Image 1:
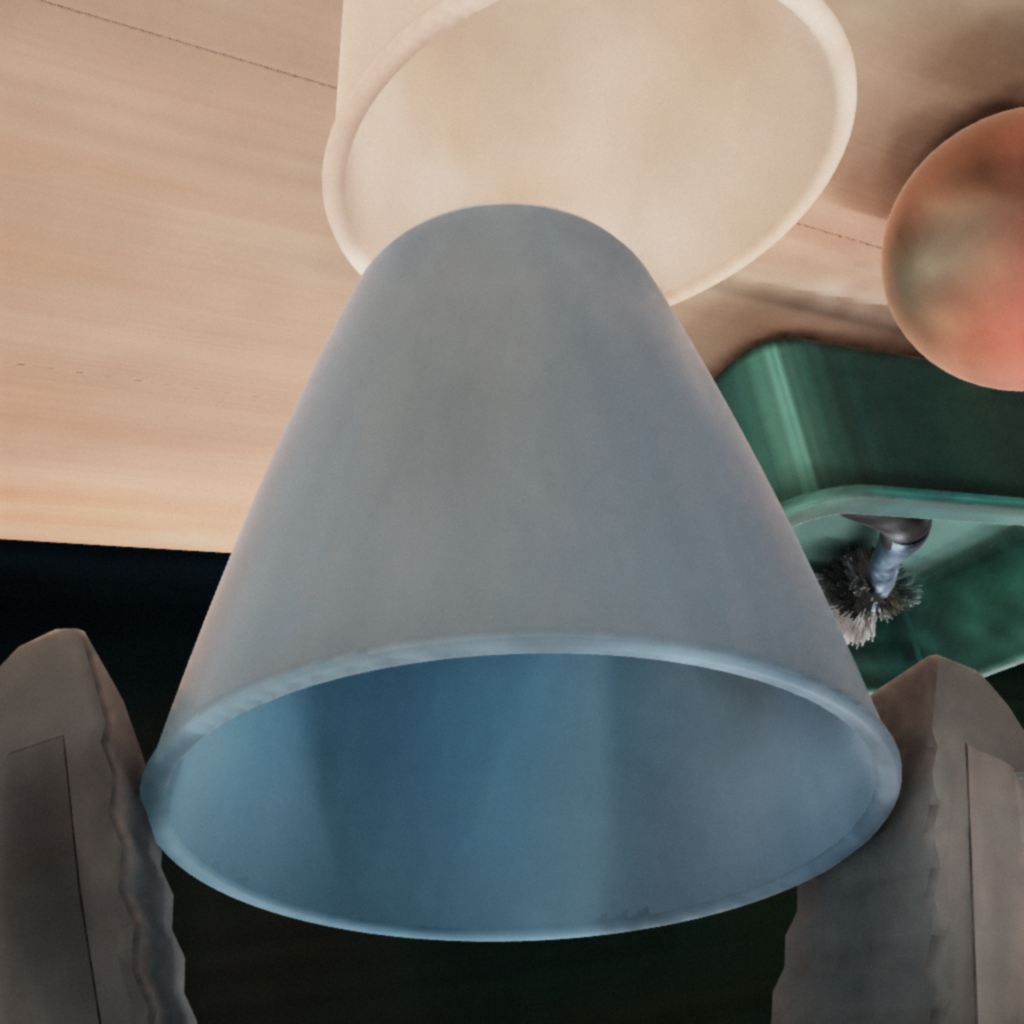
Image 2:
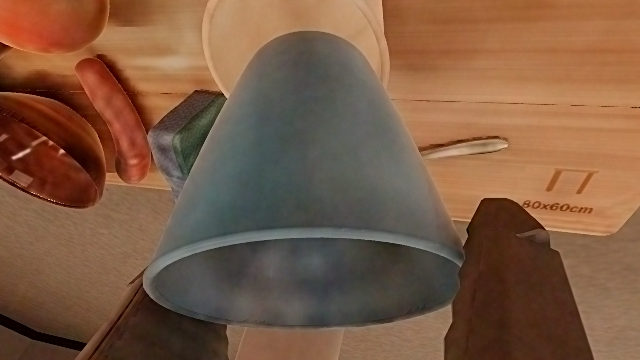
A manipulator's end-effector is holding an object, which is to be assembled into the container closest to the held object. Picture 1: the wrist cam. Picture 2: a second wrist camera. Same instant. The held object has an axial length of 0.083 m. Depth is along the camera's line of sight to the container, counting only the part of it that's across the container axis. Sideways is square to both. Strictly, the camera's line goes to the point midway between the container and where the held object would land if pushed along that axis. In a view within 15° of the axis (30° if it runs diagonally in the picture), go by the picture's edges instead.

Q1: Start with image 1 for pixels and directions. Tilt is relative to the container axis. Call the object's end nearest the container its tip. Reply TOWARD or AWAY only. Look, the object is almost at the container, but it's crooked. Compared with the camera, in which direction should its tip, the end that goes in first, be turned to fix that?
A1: TOWARD

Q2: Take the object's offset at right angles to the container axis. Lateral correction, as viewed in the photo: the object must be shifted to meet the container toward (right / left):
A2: Right

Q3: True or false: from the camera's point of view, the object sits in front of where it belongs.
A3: True

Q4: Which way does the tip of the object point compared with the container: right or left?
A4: Right

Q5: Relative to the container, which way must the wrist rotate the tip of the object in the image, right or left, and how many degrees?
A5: Left, 4.4 degrees

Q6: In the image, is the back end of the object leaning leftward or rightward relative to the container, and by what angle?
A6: Leftward, 4.4°
